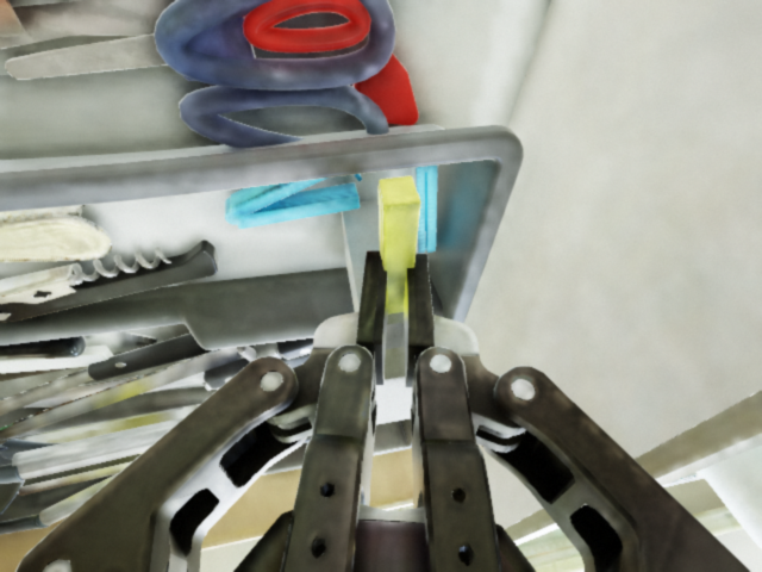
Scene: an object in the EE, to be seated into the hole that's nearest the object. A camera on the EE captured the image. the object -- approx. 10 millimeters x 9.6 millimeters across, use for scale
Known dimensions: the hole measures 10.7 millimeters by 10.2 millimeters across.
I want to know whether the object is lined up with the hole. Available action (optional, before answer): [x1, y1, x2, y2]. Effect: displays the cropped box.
[290, 230, 470, 410]
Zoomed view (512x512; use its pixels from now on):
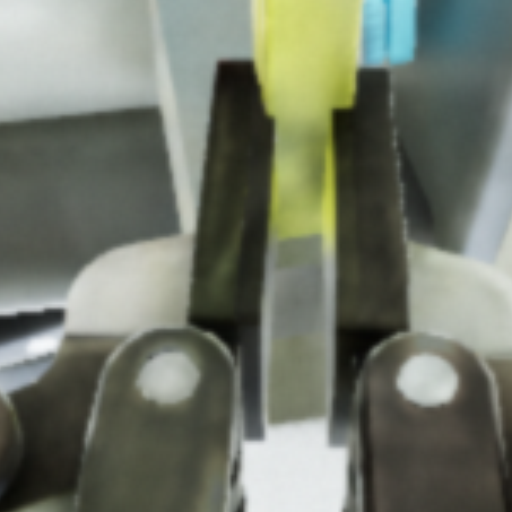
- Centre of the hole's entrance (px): (291, 301)
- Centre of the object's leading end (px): (297, 208)
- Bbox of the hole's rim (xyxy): [247, 263, 337, 341]
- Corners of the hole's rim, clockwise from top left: (247, 274), (319, 263), (337, 329), (261, 341)
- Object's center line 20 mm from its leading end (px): (301, 122)
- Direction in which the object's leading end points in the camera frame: [0.01, 0.54, 0.84]
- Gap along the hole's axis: 12 mm
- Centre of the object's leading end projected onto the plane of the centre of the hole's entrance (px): (294, 258)
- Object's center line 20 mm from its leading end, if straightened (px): (303, 108)

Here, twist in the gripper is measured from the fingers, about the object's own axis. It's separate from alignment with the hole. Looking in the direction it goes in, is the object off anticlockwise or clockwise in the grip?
anticlockwise

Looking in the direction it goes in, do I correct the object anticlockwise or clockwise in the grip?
clockwise

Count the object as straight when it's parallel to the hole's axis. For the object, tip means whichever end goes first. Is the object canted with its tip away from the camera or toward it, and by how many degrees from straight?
Tip away from the camera, 6°

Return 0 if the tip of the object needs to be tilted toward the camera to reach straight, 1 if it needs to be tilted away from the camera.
0

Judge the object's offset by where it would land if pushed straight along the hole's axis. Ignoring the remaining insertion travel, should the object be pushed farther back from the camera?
No.

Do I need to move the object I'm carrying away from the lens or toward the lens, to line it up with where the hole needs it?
I need to move it toward the lens.

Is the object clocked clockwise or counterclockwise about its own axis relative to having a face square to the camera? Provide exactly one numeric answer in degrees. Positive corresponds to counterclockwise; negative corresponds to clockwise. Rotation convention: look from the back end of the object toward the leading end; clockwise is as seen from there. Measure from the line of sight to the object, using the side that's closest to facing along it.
+12
